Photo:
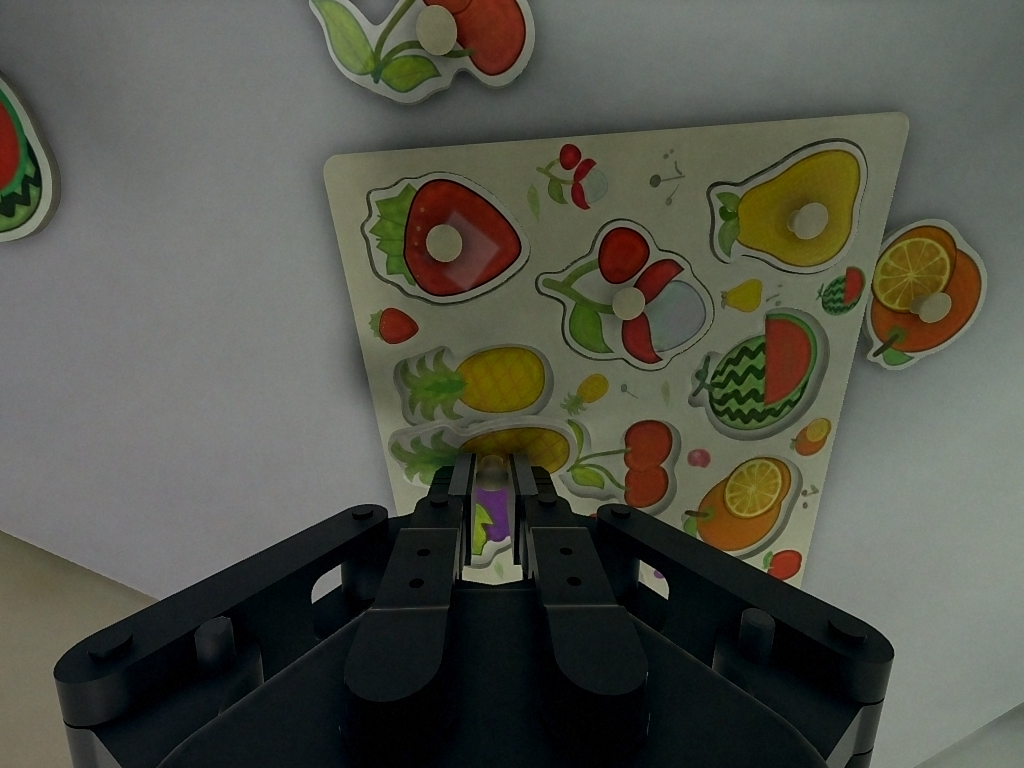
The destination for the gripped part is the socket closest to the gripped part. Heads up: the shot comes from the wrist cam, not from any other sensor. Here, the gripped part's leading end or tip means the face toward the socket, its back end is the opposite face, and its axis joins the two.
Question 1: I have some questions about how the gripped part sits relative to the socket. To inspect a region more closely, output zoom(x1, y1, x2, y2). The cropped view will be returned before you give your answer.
zoom(330, 250, 610, 530)
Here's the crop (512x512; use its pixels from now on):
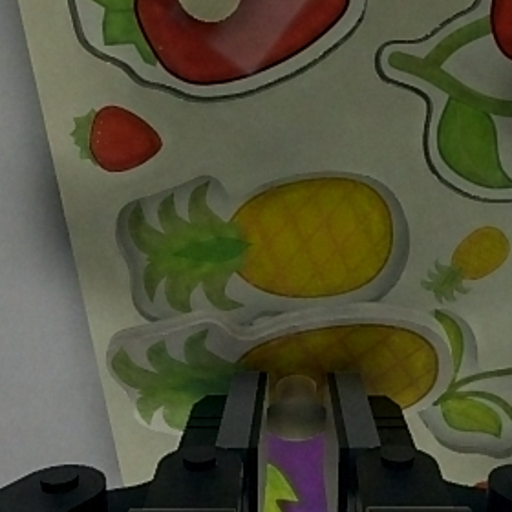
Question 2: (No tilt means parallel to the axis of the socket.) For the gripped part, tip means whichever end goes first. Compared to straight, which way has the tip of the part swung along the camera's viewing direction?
Toward the camera
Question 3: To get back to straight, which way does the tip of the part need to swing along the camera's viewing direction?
Away from the camera
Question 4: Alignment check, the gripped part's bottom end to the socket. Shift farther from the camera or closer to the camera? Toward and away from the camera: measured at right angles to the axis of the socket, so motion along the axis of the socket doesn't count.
Closer
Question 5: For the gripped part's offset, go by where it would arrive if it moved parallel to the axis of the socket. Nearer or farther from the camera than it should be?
farther
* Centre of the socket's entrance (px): (266, 253)
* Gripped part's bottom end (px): (284, 364)
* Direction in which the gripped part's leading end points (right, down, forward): [-0.03, -0.70, 0.71]
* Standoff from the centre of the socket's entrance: 35.9 mm
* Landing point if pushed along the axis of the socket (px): (283, 290)
